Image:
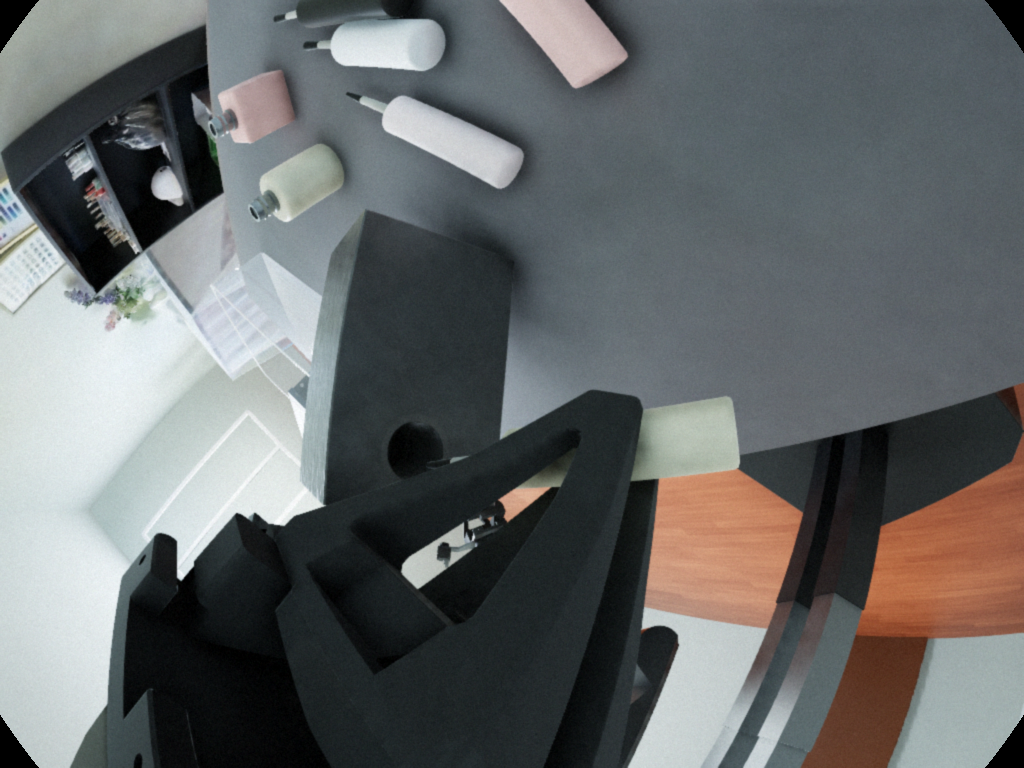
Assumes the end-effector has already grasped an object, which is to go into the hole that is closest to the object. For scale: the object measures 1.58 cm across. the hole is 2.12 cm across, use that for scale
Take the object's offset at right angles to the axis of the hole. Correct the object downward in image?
No
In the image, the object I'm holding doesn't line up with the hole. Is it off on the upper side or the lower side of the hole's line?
lower
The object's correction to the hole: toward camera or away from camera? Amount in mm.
Away from camera, 3.4 mm.
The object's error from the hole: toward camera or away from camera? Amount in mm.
Toward camera, 3.4 mm.
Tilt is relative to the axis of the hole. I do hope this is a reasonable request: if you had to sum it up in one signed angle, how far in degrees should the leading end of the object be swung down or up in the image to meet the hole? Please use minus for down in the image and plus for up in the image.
+12°
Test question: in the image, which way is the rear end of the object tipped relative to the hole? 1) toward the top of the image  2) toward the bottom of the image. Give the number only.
1
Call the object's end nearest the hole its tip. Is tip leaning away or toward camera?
toward
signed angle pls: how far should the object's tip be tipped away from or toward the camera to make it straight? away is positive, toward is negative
+19°
